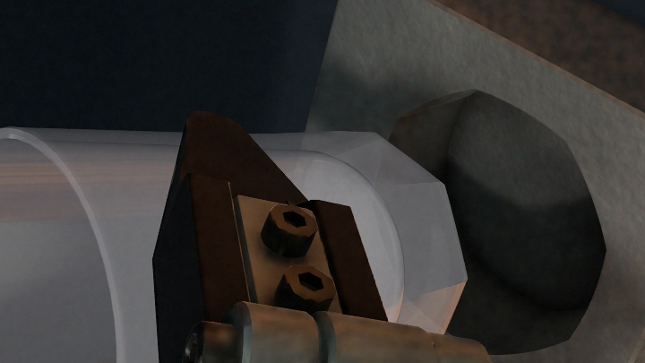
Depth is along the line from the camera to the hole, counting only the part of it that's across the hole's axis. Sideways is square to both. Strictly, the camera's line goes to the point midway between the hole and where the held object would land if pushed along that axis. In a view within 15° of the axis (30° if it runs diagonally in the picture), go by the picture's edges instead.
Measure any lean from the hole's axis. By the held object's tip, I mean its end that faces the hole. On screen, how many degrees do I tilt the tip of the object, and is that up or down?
10°, up
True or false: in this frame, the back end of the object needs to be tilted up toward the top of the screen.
False
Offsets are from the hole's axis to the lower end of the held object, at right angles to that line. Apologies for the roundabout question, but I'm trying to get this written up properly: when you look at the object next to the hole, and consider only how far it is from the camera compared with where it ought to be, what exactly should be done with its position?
Move it closer to the camera
